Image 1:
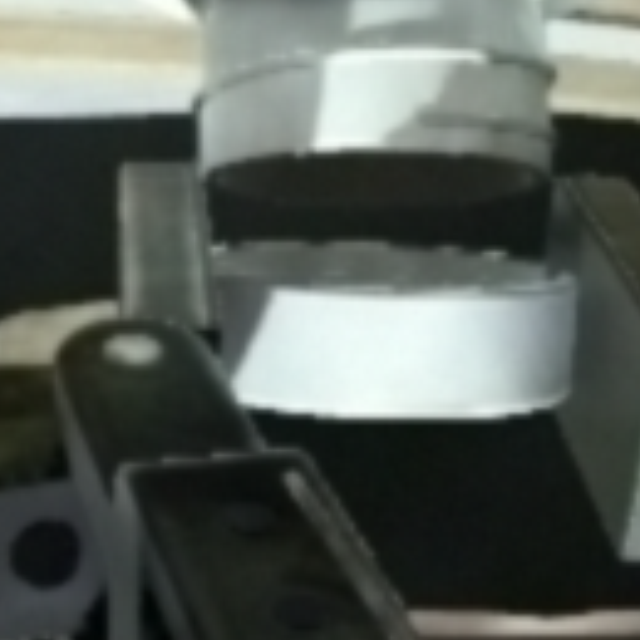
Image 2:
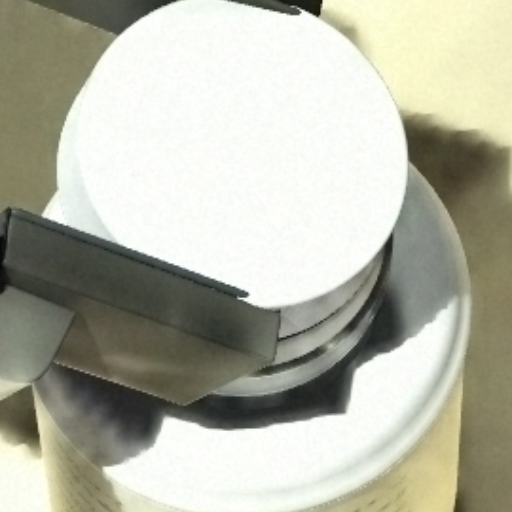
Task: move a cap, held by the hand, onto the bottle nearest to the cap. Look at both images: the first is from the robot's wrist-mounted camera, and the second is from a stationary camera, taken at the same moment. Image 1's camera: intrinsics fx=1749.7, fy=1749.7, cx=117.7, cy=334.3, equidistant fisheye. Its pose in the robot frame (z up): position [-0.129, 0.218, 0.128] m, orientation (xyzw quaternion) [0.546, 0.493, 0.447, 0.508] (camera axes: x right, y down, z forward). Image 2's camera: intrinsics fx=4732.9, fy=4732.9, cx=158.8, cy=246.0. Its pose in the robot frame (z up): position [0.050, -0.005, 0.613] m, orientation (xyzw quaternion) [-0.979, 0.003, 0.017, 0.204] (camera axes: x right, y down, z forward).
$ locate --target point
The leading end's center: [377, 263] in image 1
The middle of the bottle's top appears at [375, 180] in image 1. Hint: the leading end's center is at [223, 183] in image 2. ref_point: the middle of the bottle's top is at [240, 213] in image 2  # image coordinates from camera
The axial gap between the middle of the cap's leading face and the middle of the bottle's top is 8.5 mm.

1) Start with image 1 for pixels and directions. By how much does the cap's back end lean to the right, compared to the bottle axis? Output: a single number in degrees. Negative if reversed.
-2

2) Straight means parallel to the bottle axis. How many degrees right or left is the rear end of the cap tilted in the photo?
2° left.

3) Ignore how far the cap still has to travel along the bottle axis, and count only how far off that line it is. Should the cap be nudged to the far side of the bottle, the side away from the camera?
Yes

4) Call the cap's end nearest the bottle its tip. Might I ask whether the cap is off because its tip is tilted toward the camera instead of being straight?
Yes

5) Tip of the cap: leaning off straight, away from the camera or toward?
Toward

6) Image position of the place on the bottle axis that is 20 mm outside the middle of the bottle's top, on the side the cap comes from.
[376, 382]

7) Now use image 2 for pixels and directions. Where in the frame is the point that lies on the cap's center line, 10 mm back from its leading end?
[242, 151]

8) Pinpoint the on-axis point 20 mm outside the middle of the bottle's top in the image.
[237, 142]

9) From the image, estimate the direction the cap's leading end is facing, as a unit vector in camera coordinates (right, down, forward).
[-0.20, 0.36, 0.91]

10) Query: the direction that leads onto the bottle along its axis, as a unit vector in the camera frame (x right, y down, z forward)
[0.03, 0.40, 0.92]

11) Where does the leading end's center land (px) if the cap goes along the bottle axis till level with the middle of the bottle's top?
[225, 213]

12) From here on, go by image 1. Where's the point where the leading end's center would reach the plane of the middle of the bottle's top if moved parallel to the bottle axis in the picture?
[376, 177]
